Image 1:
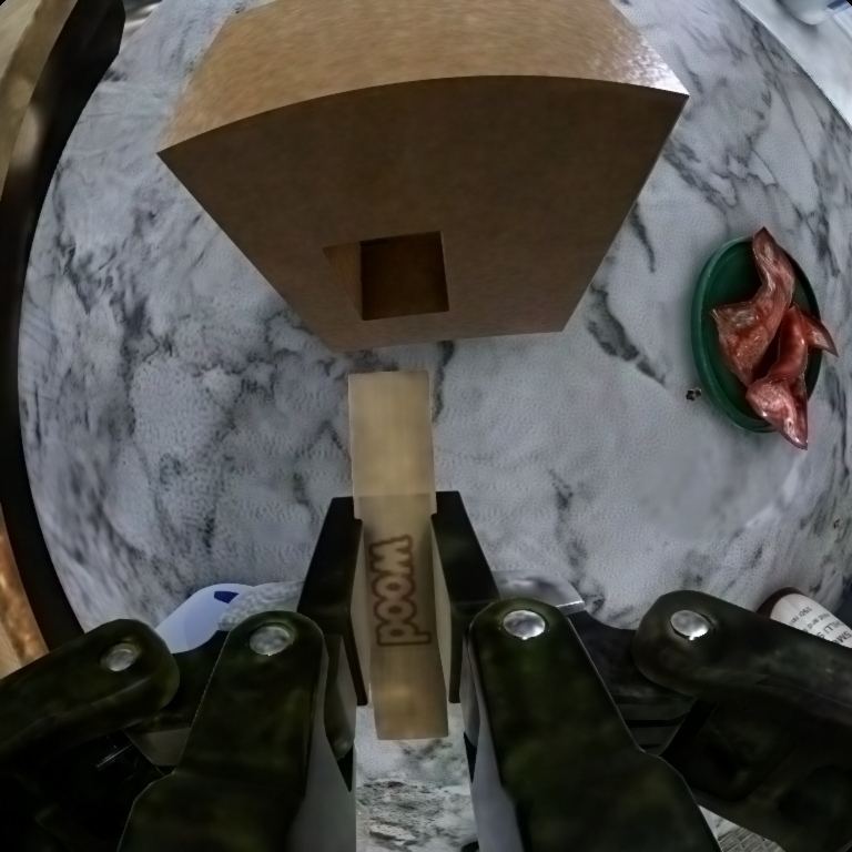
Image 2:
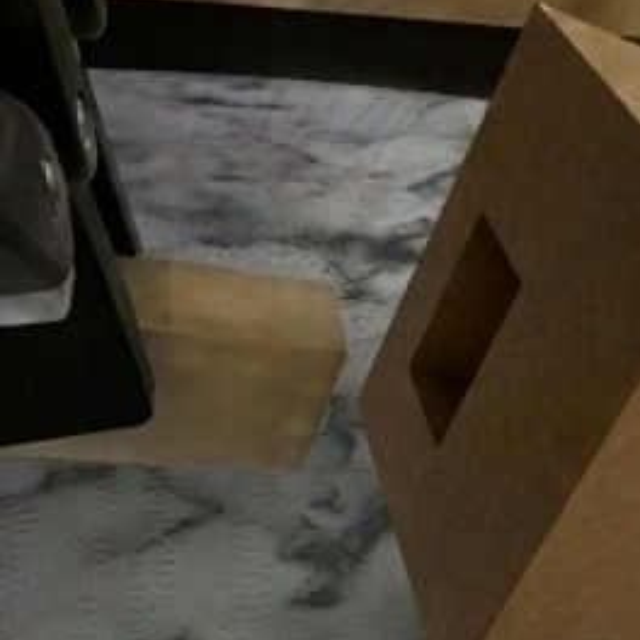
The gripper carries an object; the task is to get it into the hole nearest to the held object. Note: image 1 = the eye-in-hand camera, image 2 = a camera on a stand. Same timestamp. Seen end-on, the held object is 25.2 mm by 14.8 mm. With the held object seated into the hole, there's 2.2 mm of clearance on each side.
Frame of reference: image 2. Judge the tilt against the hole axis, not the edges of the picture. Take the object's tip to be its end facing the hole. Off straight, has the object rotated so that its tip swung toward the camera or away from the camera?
Toward the camera

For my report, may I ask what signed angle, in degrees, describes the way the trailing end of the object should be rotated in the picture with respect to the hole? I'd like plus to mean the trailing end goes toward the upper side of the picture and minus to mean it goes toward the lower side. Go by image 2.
+3°

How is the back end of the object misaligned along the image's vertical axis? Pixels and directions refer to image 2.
Tilted down

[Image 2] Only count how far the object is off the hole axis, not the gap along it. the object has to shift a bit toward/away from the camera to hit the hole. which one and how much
toward, 12.2 mm

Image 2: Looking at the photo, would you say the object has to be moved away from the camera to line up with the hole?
No

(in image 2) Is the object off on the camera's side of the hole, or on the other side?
the other side

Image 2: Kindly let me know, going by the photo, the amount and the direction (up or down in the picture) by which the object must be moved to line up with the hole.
Up, 10.7 mm

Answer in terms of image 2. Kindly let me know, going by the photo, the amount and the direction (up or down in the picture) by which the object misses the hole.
Down, 10.7 mm
